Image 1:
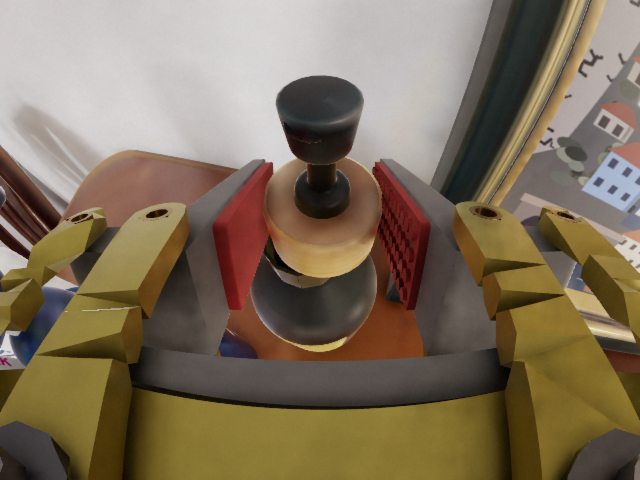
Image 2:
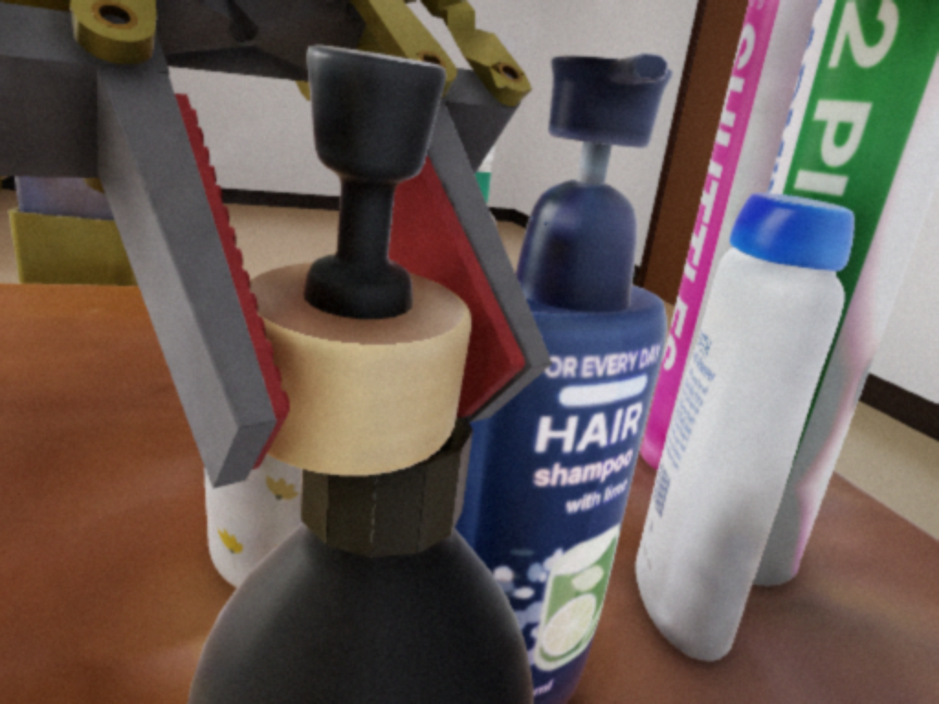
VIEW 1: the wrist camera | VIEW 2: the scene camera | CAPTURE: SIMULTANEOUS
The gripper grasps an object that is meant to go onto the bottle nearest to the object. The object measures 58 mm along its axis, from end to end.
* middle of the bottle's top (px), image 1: (301, 235)
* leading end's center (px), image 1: (323, 231)
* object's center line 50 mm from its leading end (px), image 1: (320, 122)
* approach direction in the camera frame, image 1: [0.04, 0.39, 0.92]
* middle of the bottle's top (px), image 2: (388, 421)
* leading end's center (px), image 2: (349, 413)
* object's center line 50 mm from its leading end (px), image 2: (373, 115)
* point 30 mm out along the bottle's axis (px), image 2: (400, 264)
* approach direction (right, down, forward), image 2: [-0.11, 0.93, 0.36]
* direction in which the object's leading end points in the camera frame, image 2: [-0.15, 0.89, 0.43]
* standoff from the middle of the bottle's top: 0.34 cm
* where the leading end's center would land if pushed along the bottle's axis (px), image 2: (348, 430)
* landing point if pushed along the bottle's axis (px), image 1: (323, 234)

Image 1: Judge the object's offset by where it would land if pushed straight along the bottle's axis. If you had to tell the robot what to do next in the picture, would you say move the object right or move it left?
I'd say move it left.

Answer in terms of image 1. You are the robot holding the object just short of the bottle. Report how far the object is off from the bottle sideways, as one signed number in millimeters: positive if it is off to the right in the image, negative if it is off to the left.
+8.1 mm

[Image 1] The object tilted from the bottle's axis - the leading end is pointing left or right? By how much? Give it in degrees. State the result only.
left, 2 degrees

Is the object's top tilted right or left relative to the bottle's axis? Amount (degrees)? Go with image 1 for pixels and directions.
right, 2 degrees

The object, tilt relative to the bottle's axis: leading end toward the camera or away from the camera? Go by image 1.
toward

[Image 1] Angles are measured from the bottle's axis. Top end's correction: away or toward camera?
toward
